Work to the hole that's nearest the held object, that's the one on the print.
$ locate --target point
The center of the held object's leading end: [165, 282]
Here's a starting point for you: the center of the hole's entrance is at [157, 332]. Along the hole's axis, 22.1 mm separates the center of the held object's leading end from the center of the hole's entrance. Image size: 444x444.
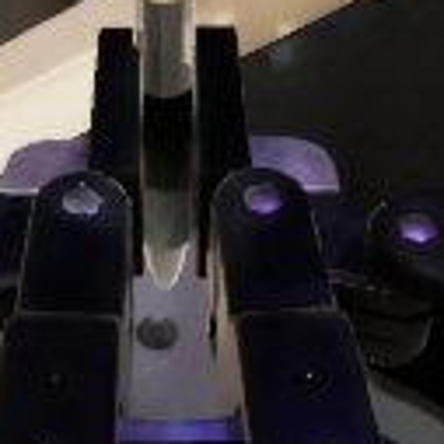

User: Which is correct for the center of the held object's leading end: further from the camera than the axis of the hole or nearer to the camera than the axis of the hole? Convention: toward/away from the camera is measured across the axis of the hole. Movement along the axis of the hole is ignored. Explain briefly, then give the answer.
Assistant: Leading end at [165, 282], hole at [157, 332]
Gap along the axis ≈ 22.1 mm
Pushed straight in, it lands at [166, 340]
Its miss has a component of 7.6 px nearer to the camera
Scale that way ≈ 3.64 px/mm
Offset = 7.6 / 3.64 = 2.1 mm
So: nearer
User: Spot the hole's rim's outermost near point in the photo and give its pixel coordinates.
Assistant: [157, 350]
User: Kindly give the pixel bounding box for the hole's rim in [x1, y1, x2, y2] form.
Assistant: [135, 315, 179, 350]
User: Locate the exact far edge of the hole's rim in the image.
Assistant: [156, 315]
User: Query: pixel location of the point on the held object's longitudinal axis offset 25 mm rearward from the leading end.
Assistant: [165, 202]
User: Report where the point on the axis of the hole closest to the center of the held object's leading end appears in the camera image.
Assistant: [154, 274]
